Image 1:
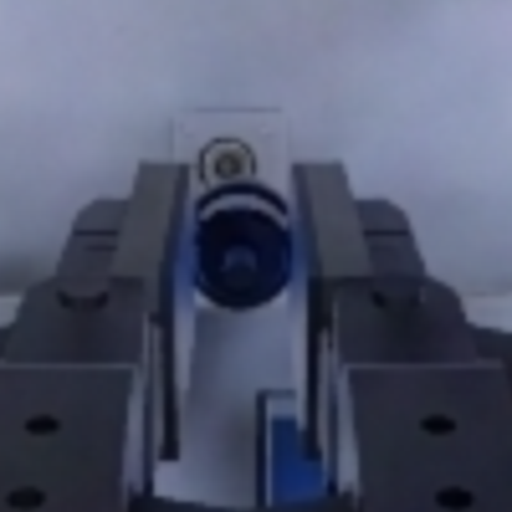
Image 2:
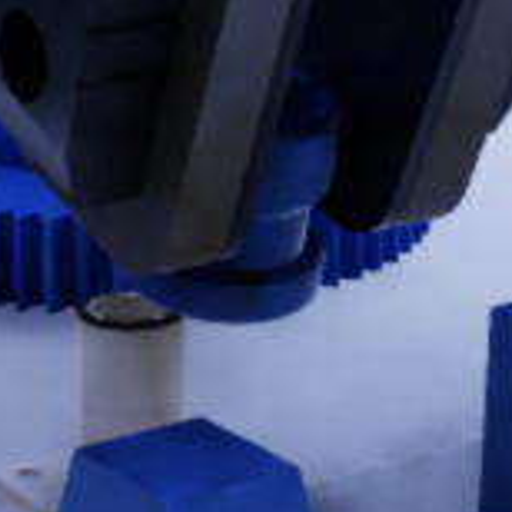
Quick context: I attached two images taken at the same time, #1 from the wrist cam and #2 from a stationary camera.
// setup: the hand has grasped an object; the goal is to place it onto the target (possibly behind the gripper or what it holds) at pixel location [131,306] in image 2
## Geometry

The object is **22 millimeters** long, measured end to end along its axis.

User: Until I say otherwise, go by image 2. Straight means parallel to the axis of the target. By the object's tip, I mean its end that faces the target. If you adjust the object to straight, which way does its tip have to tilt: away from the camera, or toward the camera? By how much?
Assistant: Toward the camera, 11 degrees
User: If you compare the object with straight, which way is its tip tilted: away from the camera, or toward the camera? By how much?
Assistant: Away from the camera, 11 degrees
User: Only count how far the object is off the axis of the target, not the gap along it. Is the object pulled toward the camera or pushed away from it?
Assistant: pulled
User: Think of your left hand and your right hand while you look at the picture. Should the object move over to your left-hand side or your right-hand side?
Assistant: It should move over to the left-hand side.
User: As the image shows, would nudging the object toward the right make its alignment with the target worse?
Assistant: Yes
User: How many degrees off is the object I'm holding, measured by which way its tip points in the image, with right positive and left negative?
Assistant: -8°
